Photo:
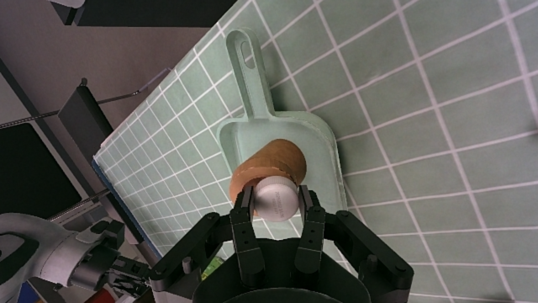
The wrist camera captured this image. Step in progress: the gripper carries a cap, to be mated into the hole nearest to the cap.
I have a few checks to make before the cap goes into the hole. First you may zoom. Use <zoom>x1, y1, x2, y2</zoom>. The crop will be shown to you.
<zoom>210, 100, 350, 240</zoom>
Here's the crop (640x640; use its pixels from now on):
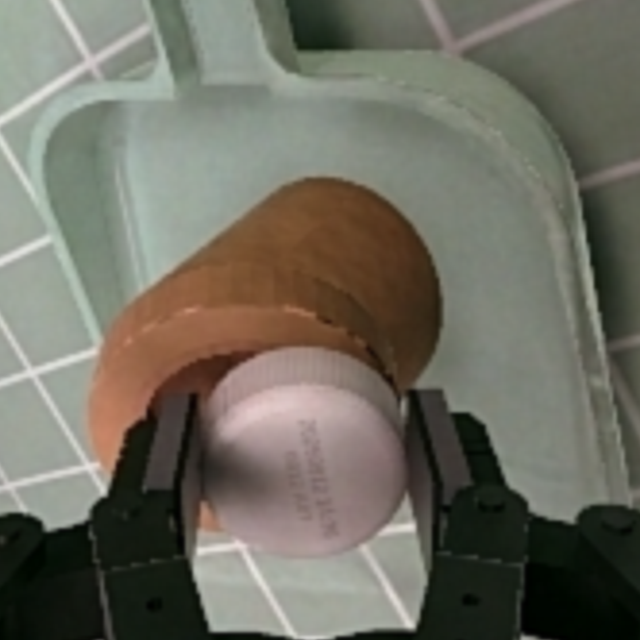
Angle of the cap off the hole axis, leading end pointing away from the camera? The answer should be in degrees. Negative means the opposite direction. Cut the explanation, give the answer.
8
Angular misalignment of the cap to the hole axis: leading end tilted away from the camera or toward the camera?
Away
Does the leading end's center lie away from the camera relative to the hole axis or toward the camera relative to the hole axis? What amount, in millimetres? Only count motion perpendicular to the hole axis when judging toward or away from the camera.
5 mm toward
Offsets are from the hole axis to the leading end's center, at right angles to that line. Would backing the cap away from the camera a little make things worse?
No
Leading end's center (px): (302, 432)
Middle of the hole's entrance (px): (245, 429)
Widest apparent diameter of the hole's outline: 200 px
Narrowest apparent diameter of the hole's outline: 146 px
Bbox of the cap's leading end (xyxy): [201, 345, 402, 512]
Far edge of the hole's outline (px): (247, 499)
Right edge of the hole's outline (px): (345, 428)
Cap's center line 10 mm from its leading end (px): (303, 462)
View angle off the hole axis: 44°
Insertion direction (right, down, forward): [0.00, -0.55, 0.84]
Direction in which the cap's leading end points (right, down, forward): [0.00, -0.42, 0.91]
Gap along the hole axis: 6 mm
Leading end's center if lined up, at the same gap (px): (244, 450)
